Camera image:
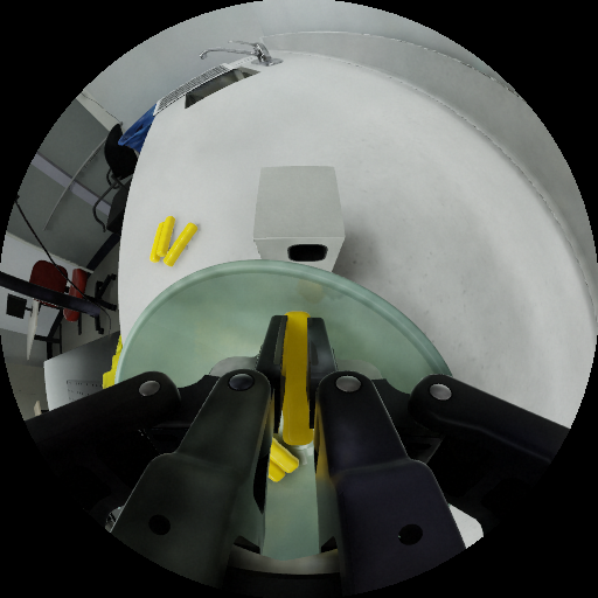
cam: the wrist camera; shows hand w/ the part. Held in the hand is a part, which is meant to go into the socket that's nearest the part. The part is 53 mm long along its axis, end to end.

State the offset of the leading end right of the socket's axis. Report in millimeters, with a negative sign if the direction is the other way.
-5.3

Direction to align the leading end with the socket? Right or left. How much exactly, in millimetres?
right, 5.3 mm

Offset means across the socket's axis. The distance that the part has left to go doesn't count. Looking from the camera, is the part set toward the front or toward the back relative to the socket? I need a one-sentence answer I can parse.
It is set toward the front.

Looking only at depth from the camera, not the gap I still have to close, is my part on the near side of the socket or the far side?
It's on the near side.

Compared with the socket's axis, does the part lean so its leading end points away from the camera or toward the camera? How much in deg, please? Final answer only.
away, 8°

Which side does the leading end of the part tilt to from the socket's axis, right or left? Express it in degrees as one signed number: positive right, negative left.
0

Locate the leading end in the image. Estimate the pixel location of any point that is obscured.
(296, 313)

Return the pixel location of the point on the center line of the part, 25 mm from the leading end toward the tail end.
(297, 374)

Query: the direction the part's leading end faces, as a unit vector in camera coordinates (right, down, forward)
[-0.01, -0.93, 0.37]

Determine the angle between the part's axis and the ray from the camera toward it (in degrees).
72°

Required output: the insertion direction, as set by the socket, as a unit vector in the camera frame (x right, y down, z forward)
[-0.02, -0.97, 0.23]

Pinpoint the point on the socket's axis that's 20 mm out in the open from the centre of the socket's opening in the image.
(308, 293)

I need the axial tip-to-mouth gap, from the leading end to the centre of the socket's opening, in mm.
29.8 mm
